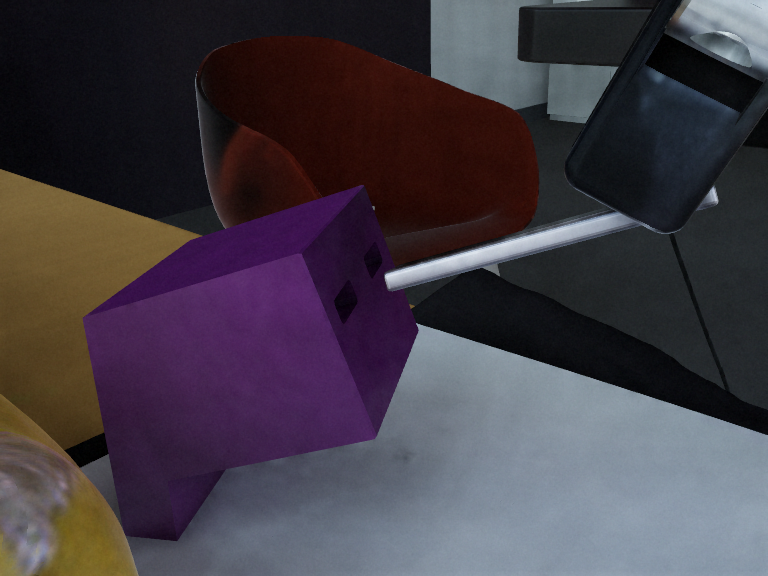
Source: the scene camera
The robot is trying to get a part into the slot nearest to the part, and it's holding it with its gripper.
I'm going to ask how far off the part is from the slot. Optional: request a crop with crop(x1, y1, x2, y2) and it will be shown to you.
crop(250, 120, 570, 440)
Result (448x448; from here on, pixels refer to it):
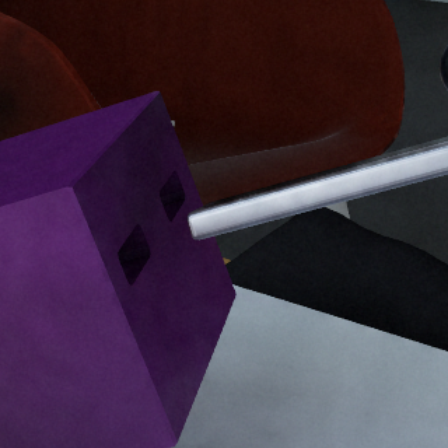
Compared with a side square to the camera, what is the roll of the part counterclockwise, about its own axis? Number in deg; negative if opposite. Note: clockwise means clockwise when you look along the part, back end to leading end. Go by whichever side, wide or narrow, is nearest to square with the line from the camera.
5
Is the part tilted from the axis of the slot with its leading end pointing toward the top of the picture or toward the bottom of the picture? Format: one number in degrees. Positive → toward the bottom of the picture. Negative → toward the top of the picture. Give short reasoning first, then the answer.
Leading end at (198, 222)
30 mm back along its center line: (414, 164)
If it were straight, that would be at (414, 163)
The difference has a component of 0.8 px toward the bottom of the picture
At about 7.82 px/mm, that's 0.8 / 7.82 = 0.1 mm
Its back end leans asin(0.1 / 30) = 0° that way
Final answer: 0
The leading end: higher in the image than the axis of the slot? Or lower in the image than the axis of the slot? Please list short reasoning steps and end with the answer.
Leading end at (198, 222), slot at (134, 253)
Gap along the axis ≈ 10.7 mm
Pushed straight in, it lands at (128, 241)
Its miss has a component of 13.6 px toward the top of the picture
Scale that way ≈ 7.11 px/mm
Offset = 13.6 / 7.11 = 1.9 mm
Final answer: higher
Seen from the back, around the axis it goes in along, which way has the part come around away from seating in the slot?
Clockwise
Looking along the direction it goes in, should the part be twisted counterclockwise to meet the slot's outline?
Yes.
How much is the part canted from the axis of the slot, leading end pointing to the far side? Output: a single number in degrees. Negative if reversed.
1
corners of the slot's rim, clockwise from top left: (138, 221), (151, 253), (130, 288), (116, 253)
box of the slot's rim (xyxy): [116, 221, 151, 288]
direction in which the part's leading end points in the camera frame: [-0.91, 0.24, 0.33]
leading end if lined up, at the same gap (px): (204, 235)
